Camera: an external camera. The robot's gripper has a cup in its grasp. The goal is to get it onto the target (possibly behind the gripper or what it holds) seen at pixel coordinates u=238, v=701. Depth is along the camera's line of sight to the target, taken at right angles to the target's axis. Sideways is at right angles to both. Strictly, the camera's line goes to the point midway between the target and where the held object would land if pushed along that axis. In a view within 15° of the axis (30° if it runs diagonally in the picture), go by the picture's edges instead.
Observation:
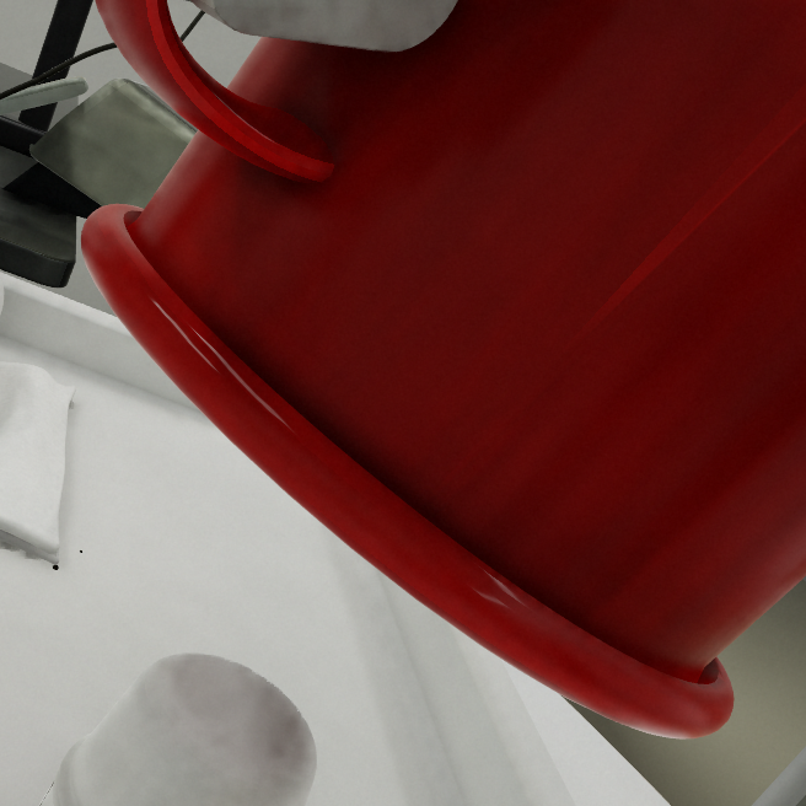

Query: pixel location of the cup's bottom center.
(377, 455)
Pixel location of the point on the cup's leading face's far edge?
(397, 409)
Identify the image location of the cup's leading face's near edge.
(337, 549)
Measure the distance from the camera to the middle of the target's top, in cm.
14.7 cm
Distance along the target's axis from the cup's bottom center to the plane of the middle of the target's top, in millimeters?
40.9 mm
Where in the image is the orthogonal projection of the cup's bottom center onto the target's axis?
(377, 456)
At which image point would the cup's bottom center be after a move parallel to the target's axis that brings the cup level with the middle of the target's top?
(238, 700)
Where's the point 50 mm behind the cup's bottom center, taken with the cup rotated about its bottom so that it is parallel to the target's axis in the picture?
(610, 44)
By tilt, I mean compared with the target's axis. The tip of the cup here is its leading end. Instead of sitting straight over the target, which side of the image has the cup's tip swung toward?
Left
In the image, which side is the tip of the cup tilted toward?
Left
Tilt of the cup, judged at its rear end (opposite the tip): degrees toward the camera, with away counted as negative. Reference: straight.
-6°
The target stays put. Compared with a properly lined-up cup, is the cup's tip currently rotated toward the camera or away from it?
The tip is rotated 6° toward the camera.
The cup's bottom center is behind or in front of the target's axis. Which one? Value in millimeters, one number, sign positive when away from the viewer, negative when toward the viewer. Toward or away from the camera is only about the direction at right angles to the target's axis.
0.3
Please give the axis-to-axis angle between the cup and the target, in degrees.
13 degrees
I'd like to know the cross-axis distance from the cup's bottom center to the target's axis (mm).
0.3 mm
